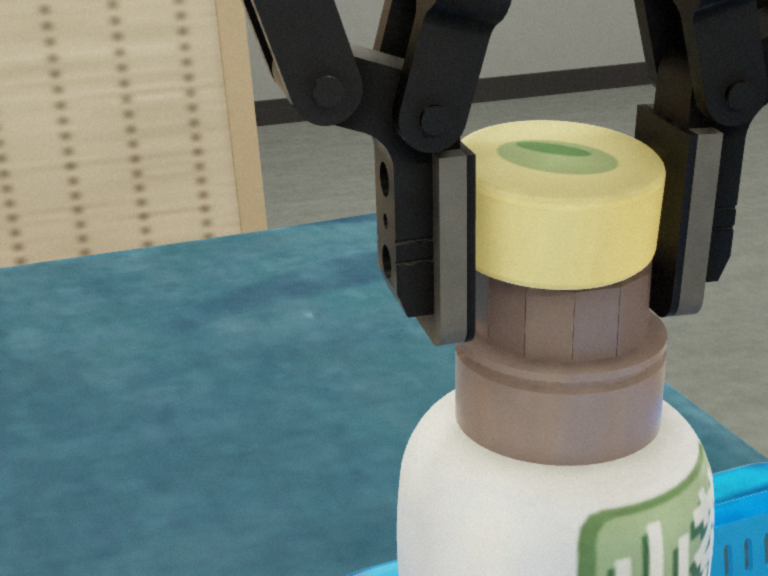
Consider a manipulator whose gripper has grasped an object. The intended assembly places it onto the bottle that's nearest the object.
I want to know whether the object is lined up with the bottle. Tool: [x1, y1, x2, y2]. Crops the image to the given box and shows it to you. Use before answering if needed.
[390, 60, 710, 380]
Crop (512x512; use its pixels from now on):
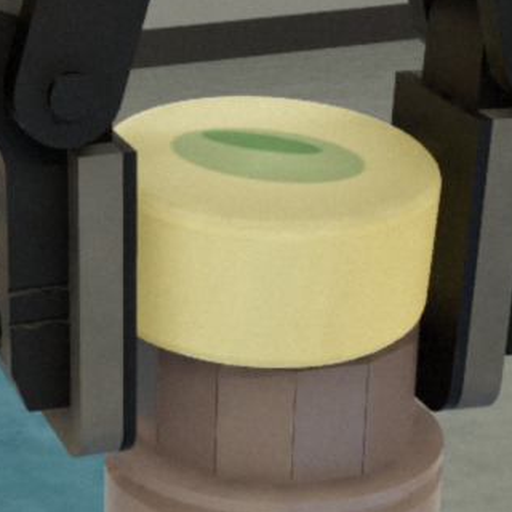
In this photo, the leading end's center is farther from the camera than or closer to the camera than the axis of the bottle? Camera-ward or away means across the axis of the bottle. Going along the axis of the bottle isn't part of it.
closer
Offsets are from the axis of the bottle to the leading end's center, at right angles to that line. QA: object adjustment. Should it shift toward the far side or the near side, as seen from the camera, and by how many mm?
Far side, 1 mm
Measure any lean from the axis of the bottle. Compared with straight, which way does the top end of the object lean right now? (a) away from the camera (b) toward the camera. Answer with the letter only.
b
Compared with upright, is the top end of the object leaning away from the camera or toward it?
toward
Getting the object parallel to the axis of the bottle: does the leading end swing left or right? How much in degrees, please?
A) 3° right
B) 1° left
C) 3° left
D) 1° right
A
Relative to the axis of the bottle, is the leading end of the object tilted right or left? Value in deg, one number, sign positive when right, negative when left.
-3
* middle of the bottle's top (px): (277, 317)
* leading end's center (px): (255, 292)
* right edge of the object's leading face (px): (424, 305)
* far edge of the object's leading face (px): (259, 224)
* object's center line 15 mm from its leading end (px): (265, 178)
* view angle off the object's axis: 64°
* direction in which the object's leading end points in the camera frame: [-0.01, 0.88, 0.48]
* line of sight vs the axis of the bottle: 69°
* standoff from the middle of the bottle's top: 0.004 m
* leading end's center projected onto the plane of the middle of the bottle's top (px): (254, 320)
